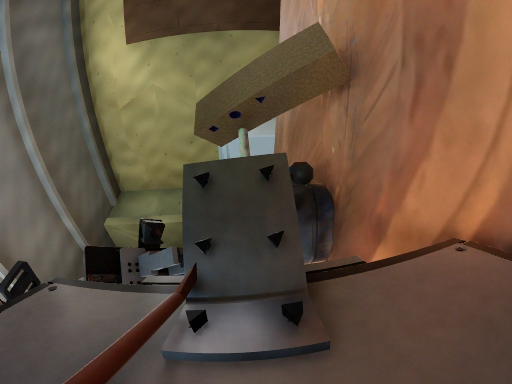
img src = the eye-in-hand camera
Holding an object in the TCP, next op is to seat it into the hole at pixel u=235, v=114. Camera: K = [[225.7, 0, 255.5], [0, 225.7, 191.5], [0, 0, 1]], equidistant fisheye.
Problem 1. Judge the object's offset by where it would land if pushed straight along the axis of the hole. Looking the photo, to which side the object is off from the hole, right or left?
Right
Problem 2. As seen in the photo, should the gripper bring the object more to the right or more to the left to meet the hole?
It should bring it more to the left.
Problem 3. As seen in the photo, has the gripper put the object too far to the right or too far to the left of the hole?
It has put it too far to the right.
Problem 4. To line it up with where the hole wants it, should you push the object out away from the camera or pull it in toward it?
Pull in
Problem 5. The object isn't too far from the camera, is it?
Yes, it is.
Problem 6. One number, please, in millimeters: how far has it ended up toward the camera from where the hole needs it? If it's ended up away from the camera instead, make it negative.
-9.6 mm
